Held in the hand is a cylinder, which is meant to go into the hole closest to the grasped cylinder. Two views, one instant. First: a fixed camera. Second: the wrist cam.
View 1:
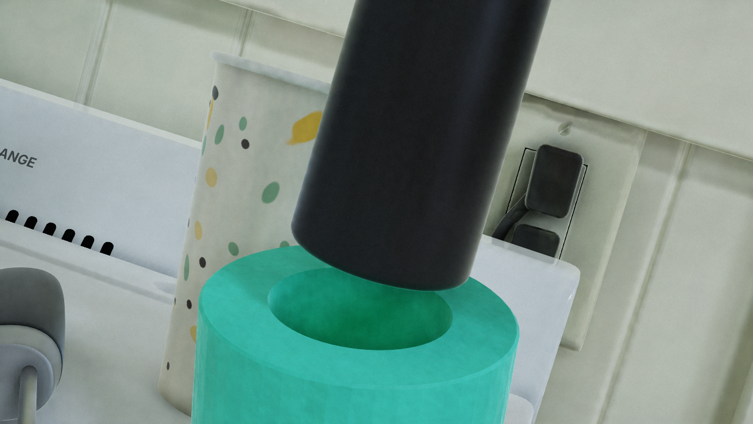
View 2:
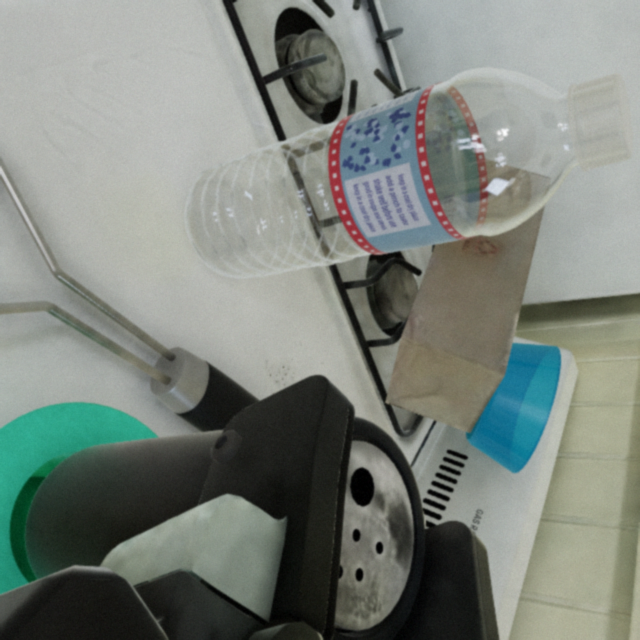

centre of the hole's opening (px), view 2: x=87, y=521
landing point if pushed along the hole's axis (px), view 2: x=80, y=528
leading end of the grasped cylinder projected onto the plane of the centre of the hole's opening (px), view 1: x=371, y=308
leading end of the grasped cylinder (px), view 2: x=102, y=521
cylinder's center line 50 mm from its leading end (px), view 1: x=442, y=36
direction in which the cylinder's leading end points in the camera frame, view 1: [-0.27, 0.93, 0.26]
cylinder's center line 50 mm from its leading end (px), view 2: x=210, y=525

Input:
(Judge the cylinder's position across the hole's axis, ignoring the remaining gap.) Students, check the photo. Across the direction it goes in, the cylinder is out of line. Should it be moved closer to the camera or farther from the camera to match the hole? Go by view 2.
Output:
Farther

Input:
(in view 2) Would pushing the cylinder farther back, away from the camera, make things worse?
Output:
No
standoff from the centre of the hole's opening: 12.7 mm
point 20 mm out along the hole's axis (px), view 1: x=370, y=223

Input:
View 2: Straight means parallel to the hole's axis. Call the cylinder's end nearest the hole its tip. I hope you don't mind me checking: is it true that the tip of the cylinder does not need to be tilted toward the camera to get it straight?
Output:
No

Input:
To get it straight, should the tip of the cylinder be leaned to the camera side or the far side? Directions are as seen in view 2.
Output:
Lean it 4° to the camera side.
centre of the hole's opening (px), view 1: x=360, y=305
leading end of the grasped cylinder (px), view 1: x=378, y=256
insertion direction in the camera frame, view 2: [-0.71, 0.38, 0.59]
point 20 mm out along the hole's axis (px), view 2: x=122, y=509

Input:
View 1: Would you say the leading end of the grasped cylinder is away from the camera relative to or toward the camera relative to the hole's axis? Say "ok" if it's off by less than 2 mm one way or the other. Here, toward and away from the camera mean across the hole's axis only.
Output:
ok
